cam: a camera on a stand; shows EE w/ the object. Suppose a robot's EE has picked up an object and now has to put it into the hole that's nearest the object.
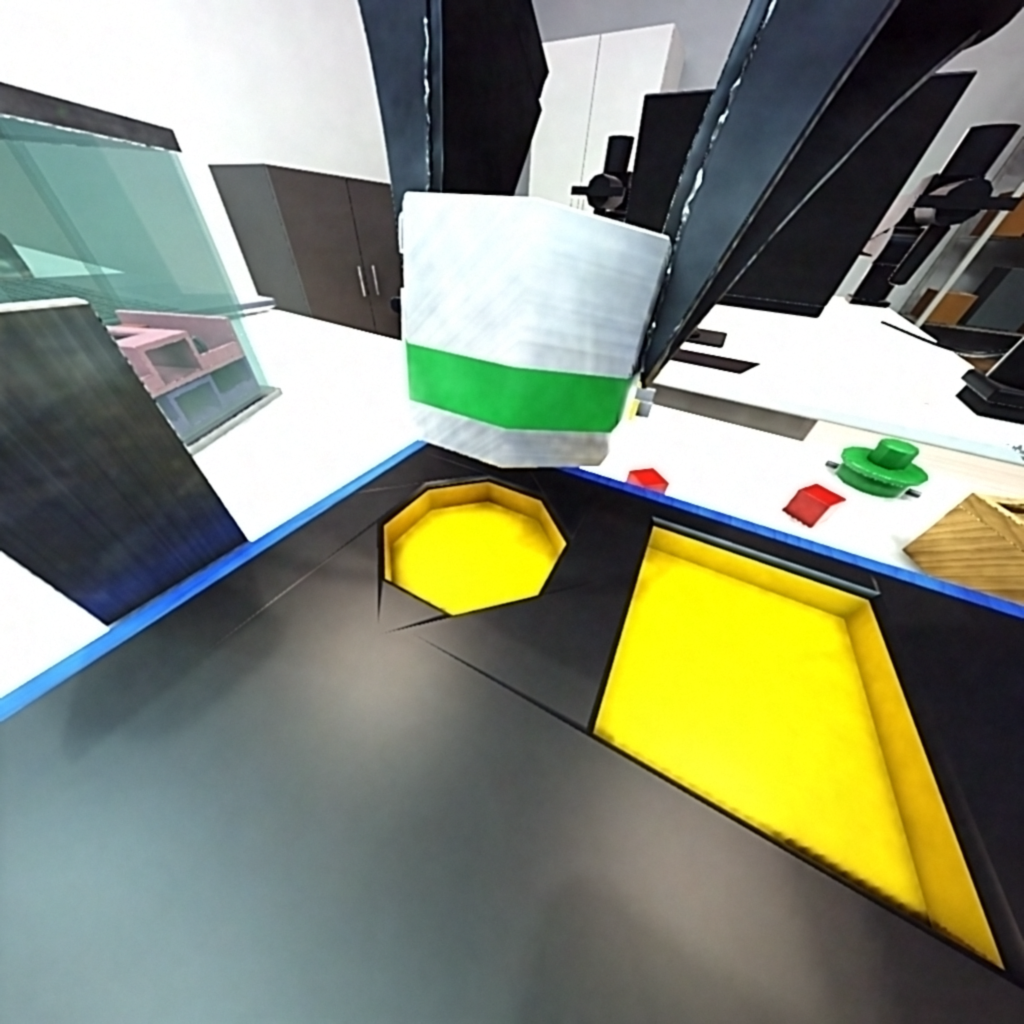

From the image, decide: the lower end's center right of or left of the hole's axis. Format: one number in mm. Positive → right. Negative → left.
8.1
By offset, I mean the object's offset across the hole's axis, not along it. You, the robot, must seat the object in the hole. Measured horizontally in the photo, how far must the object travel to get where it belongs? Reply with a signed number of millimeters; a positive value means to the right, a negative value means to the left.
-8.1 mm
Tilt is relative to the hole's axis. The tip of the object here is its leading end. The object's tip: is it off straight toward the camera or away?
Toward, by 9°.
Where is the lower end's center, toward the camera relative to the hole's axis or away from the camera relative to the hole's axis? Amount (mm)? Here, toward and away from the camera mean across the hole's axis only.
3.1 mm away
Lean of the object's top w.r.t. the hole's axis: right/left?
right
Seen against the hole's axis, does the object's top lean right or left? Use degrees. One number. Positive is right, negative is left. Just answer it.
6
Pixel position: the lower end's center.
(512, 425)
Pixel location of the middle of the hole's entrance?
(475, 529)
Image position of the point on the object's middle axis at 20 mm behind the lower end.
(528, 312)
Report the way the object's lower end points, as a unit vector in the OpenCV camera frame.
[-0.14, 0.84, 0.52]
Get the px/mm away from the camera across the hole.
2.8
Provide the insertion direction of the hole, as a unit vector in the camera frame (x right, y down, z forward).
[-0.05, 0.75, 0.65]
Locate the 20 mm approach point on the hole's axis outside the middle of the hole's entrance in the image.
(472, 461)
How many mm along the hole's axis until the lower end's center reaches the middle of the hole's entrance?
27.0 mm
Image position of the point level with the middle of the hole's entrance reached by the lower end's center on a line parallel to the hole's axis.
(506, 521)
